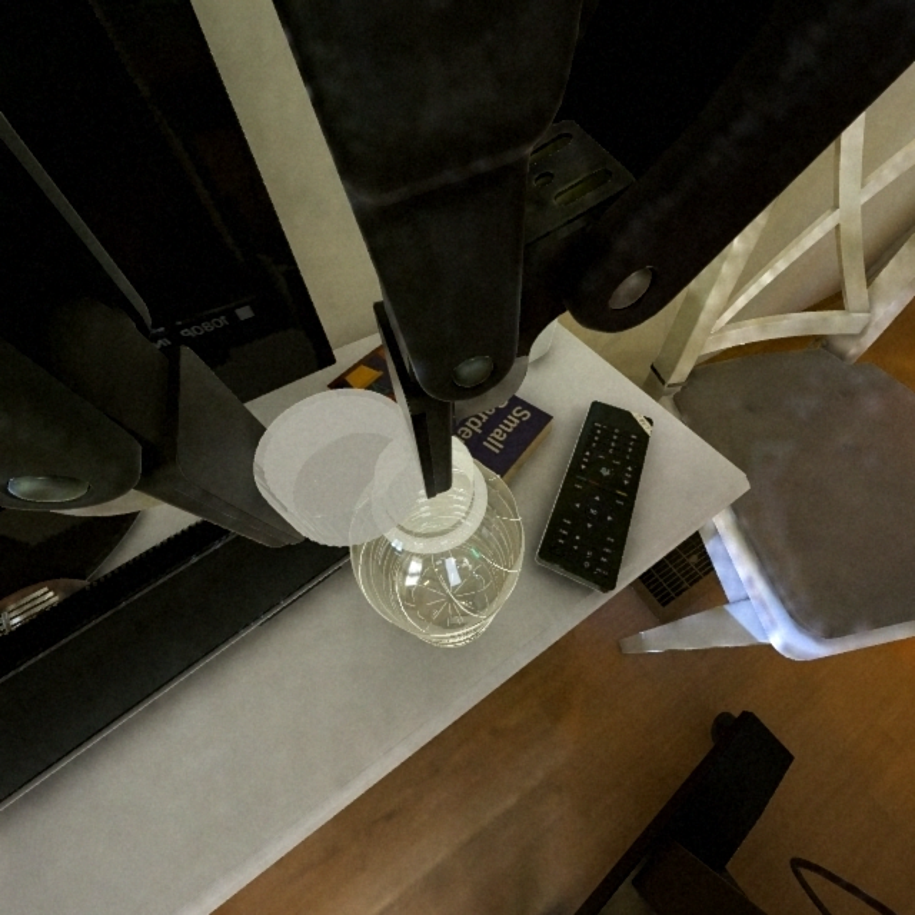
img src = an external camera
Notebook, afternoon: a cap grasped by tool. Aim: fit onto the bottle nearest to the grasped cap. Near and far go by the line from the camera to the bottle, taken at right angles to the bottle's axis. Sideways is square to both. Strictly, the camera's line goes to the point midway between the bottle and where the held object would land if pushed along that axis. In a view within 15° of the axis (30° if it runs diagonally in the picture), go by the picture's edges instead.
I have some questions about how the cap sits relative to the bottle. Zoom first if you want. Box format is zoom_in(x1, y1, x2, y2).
zoom_in(160, 310, 540, 690)
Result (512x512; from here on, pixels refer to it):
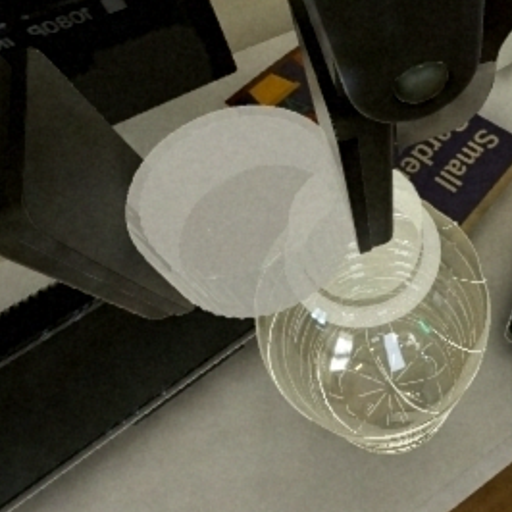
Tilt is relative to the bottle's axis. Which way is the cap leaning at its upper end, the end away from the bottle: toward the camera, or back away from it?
Back away from it
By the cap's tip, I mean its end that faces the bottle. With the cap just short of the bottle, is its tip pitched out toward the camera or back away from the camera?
Out toward the camera
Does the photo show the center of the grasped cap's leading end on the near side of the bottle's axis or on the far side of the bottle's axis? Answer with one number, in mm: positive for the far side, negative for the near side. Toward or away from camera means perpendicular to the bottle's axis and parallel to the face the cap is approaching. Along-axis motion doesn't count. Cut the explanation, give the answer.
-0.3
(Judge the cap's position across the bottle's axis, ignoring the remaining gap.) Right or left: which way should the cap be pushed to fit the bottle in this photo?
It should be pushed to the right.
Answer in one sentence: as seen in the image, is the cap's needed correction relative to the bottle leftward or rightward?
Its needed correction is rightward.
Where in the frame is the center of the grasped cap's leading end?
(262, 228)
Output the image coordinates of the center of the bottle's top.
(355, 214)
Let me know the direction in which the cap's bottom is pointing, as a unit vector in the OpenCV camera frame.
[0.03, 0.55, 0.83]
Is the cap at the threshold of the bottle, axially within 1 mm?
no
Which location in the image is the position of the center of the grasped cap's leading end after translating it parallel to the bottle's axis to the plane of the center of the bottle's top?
(273, 247)
